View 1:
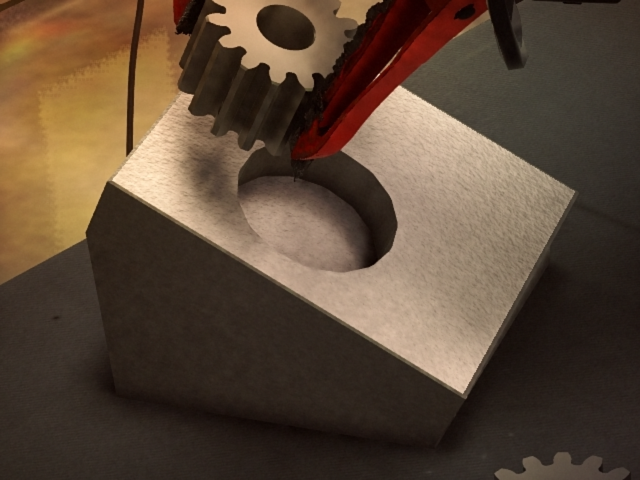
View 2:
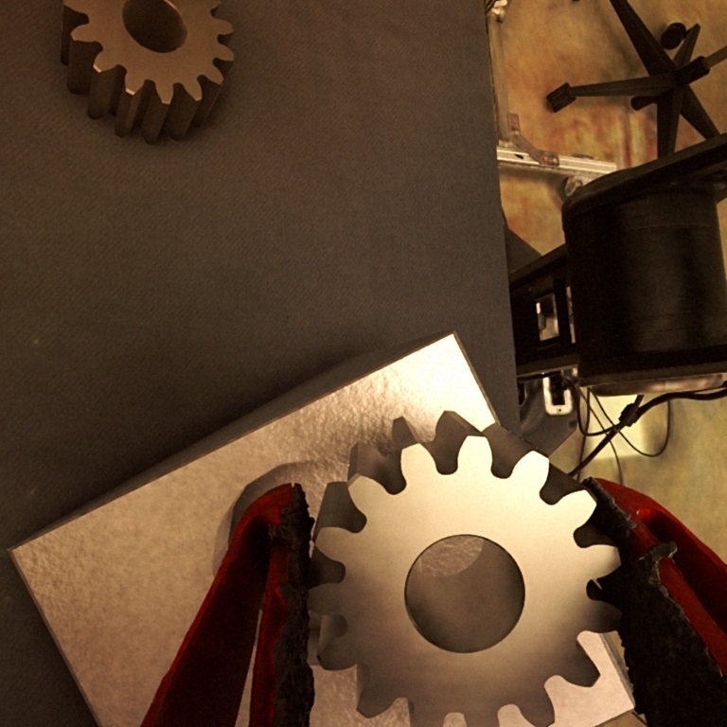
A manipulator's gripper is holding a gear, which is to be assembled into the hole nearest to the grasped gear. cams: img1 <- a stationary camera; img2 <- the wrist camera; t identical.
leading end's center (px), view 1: (254, 94)
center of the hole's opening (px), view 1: (317, 204)
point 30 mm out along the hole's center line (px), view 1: (356, 131)
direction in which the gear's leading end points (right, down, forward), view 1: [-0.33, 0.62, 0.71]
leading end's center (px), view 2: (440, 532)
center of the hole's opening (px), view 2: (317, 563)
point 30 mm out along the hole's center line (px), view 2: (302, 630)
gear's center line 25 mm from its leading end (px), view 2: (464, 593)
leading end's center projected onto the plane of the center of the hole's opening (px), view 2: (426, 494)
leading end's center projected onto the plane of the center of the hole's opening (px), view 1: (224, 158)
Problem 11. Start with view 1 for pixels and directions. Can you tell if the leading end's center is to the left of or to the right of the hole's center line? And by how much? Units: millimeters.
left, 28 mm
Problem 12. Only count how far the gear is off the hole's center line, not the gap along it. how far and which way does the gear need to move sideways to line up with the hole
28 mm right
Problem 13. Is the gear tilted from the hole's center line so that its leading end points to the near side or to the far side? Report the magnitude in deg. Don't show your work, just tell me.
0°
